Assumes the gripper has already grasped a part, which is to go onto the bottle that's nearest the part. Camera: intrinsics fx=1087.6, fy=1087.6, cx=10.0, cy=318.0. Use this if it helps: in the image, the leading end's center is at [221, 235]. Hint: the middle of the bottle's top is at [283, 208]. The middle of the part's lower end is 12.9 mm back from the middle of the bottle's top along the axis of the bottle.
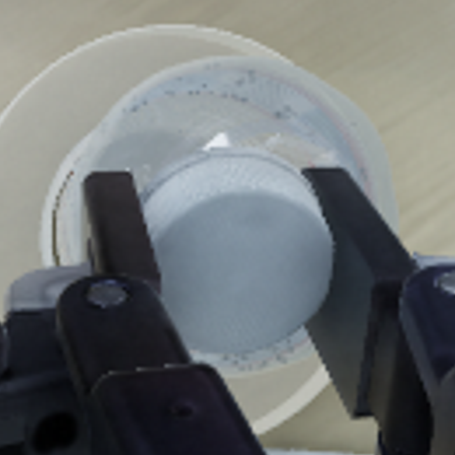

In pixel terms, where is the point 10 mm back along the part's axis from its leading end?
[234, 269]

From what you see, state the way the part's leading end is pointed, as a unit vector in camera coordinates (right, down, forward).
[-0.02, -0.53, 0.85]

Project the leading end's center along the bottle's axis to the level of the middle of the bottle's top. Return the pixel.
[207, 236]

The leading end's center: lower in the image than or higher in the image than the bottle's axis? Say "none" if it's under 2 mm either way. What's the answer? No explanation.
lower

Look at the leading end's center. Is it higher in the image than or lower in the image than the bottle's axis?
lower

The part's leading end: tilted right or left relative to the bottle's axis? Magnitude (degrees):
left, 2°

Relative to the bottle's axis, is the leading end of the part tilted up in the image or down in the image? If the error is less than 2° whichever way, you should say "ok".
up

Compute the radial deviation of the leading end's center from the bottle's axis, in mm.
12.8 mm
